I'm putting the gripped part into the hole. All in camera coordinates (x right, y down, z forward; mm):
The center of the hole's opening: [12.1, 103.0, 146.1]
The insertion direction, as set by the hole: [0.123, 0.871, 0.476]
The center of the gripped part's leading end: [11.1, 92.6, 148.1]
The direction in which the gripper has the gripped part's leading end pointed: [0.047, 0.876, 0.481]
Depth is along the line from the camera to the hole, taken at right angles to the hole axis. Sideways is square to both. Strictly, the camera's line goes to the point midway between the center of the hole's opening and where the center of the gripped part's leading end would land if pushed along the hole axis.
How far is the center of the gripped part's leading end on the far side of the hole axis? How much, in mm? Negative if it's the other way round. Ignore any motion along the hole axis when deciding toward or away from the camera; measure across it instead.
6.8

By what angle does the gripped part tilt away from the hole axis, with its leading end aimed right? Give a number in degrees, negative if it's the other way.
-4

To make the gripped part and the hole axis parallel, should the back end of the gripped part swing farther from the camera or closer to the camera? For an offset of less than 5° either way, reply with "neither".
neither
